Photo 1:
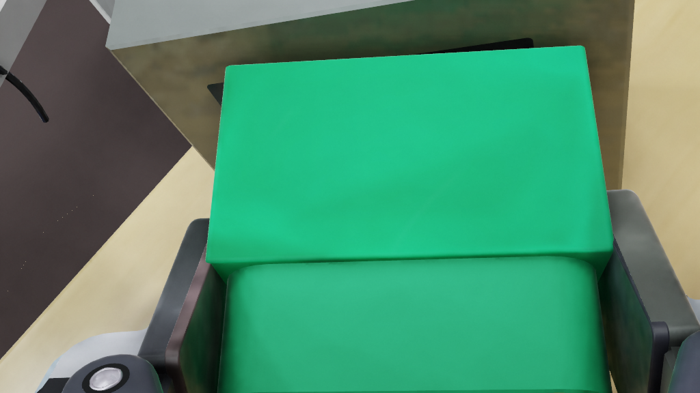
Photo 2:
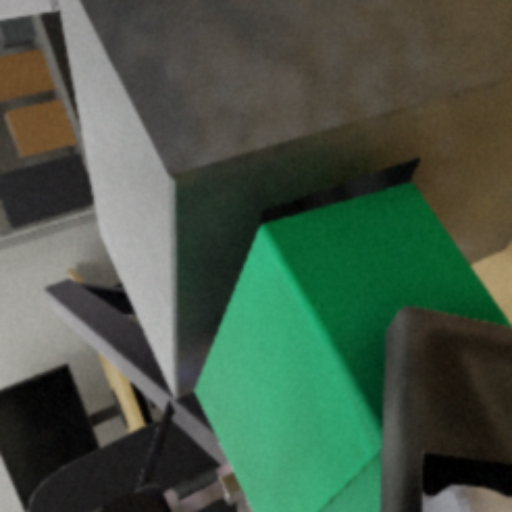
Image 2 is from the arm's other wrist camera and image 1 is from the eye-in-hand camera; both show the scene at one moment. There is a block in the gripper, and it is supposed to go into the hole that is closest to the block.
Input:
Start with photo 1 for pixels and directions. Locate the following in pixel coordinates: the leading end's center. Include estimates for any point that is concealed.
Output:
(405, 104)

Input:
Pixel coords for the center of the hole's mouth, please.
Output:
(380, 109)

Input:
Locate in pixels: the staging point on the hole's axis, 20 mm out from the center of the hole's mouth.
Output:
(379, 193)

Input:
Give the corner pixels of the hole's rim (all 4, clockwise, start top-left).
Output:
(205, 85), (532, 36), (542, 131), (264, 164)

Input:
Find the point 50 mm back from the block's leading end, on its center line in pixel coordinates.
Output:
(410, 361)

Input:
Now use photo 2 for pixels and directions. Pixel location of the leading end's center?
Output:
(294, 295)

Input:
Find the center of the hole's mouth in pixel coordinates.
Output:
(319, 266)

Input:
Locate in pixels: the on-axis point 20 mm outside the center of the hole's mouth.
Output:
(364, 345)

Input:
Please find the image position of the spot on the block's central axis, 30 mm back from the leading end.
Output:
(371, 429)

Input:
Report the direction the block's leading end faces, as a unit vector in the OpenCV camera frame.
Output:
[-0.54, -0.77, 0.34]

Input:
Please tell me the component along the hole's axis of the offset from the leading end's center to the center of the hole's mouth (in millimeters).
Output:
7 mm

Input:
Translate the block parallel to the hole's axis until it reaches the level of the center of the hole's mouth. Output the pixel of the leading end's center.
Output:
(278, 267)

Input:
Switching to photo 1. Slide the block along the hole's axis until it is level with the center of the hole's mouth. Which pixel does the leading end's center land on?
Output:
(404, 75)

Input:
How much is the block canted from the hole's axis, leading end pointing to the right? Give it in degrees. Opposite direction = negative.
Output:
-1

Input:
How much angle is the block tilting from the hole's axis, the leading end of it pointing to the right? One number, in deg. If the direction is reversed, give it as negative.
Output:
-1

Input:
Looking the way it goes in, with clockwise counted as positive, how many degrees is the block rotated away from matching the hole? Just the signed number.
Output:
+9

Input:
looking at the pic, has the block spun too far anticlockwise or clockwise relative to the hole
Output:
clockwise

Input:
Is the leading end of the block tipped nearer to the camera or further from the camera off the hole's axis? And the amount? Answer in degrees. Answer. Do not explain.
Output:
nearer, 1°

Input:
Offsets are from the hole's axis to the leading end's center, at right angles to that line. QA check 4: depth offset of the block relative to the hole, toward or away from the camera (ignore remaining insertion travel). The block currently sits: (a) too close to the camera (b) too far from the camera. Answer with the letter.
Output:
a

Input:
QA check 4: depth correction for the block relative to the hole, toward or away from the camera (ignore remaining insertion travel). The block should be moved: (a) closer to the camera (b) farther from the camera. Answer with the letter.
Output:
b

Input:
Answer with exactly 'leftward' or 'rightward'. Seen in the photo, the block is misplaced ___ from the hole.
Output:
rightward

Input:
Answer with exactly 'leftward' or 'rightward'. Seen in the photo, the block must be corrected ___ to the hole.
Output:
leftward

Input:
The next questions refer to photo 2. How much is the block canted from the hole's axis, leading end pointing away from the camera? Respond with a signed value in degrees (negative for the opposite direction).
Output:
0

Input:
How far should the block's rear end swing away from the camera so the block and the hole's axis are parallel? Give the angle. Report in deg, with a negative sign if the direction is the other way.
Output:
0
